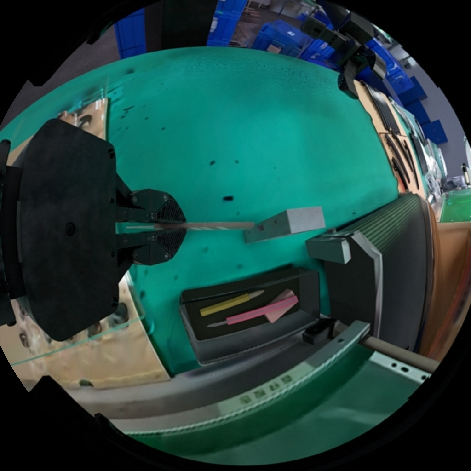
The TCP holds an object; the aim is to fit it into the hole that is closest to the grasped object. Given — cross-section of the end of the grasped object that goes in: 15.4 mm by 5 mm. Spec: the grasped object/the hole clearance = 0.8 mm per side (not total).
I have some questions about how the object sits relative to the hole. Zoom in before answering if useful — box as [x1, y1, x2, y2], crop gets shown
[190, 180, 290, 280]
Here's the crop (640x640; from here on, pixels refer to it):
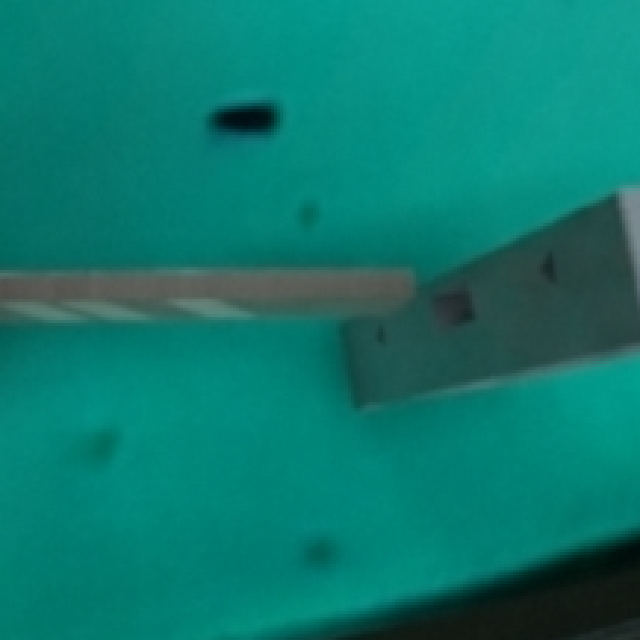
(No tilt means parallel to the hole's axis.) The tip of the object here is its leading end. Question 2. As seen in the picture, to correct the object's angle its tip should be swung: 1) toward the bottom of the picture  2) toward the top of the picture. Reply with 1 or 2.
2
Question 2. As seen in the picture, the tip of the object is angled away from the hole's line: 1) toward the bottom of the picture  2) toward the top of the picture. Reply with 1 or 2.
1
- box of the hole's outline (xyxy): [429, 280, 475, 333]
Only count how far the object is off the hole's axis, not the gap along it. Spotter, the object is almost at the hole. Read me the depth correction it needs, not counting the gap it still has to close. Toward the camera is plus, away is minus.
+7.2 mm
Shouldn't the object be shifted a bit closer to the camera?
Yes
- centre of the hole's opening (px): [451, 307]
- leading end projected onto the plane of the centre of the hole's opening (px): [432, 288]
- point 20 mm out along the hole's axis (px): [343, 323]
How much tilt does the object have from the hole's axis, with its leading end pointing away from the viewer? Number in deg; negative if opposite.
-6
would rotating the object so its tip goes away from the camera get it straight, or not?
yes
